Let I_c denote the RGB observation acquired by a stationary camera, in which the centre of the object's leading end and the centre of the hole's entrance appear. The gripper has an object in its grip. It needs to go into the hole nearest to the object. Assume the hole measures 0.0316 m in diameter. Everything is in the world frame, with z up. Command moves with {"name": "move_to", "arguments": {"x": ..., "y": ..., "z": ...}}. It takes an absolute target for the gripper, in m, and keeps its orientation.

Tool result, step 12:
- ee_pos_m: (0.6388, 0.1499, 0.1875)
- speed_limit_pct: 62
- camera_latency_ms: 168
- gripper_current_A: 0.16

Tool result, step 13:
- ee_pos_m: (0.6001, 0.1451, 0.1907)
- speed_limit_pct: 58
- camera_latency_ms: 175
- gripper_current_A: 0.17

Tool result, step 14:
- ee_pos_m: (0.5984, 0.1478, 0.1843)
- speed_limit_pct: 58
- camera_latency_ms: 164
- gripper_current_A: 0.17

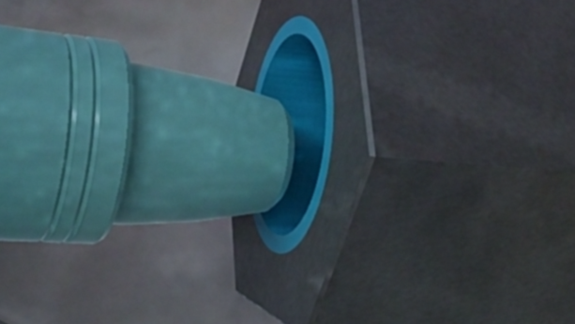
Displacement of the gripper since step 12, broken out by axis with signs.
(-0.0404, -0.0021, -0.0032)
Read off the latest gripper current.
0.17 A
